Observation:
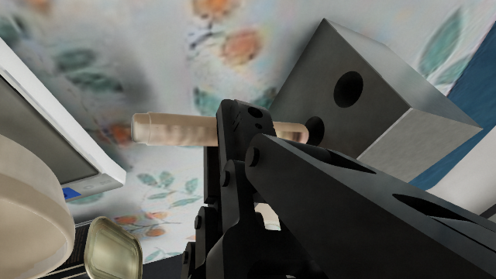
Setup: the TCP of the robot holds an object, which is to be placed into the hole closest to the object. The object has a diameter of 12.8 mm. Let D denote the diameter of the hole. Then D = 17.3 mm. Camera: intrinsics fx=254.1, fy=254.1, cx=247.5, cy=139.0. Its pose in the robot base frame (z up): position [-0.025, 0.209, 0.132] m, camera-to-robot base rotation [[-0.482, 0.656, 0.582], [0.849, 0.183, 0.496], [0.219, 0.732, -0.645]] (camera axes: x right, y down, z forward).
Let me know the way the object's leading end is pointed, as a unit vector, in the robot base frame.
[-0.09, 0.99, -0.14]
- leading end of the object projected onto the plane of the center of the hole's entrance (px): (307, 136)
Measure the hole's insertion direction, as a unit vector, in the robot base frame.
[-0.09, 1.00, 0.00]
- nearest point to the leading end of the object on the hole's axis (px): (309, 131)
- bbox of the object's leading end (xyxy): [297, 126, 310, 145]
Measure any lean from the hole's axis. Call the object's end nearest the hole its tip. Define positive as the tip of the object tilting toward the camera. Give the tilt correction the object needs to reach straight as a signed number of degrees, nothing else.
6.2
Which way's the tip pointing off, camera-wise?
Away from the camera.
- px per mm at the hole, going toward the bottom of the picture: 1.9
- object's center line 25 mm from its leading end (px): (267, 133)
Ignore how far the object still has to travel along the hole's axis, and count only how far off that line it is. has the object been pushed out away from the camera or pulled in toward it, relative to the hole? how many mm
pushed out away from the camera, 3.6 mm
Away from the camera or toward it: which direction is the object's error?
Away from the camera.
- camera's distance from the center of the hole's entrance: 14.2 cm
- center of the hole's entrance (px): (313, 132)
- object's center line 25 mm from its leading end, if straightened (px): (264, 129)
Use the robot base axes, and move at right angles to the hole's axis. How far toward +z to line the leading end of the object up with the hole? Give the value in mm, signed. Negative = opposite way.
+1.0
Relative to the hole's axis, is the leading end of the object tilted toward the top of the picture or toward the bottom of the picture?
up
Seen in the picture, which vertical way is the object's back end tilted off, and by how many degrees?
Down, 4.7°
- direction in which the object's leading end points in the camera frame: [0.85, 0.03, 0.53]
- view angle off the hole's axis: 50.0 degrees
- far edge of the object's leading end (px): (297, 134)
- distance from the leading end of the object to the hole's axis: 4.5 mm
